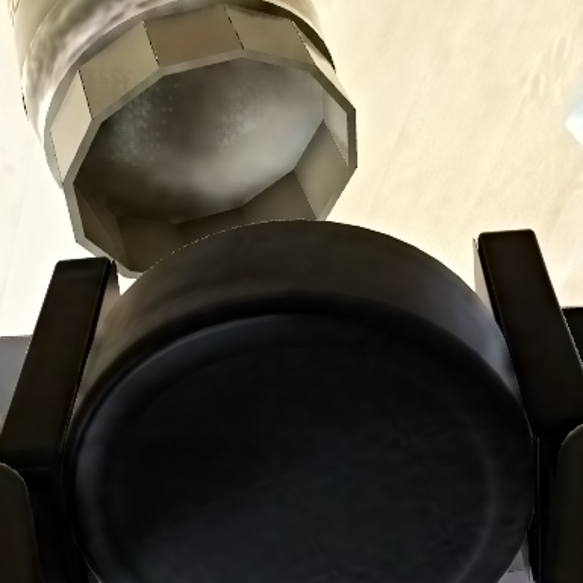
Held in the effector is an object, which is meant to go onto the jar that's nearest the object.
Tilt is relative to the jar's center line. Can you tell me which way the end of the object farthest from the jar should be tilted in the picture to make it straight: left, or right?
Right
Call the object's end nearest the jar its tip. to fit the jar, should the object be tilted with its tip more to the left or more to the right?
left
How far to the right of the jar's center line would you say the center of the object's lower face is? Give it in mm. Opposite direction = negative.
-0.4
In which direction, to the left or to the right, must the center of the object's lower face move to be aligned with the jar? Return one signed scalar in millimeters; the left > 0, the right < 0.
-0.4
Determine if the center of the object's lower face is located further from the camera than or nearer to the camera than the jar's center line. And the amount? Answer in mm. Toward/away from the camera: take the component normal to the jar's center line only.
nearer, 0.6 mm
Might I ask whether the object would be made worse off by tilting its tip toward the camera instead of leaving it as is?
No
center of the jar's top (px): (216,175)
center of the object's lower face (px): (299,400)
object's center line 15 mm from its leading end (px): (299,500)
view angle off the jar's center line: 44°
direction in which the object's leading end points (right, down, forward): [0.01, -0.35, 0.94]
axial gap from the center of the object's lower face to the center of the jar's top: 39.1 mm
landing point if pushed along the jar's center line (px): (212,173)
